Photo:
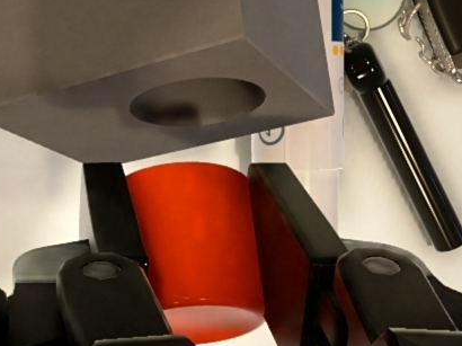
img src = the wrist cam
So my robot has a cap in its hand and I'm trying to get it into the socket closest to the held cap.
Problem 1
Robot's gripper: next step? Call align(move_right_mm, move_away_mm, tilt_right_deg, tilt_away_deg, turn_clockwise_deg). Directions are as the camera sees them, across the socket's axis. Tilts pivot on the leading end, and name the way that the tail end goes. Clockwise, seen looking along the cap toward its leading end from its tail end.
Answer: align(5.4, 13.9, -1, 9, 0)
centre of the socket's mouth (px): [197, 103]
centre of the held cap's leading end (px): [177, 193]
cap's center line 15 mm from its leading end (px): [185, 270]
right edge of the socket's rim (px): [265, 96]
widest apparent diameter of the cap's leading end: 147 px
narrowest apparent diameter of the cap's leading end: 59 px
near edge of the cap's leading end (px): [173, 161]
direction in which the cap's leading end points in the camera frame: [-0.05, -0.88, 0.48]
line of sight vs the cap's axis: 66.2°
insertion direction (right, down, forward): [-0.06, -0.94, 0.34]
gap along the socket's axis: 22.4 mm
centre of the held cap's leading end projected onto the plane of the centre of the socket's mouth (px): [167, 81]
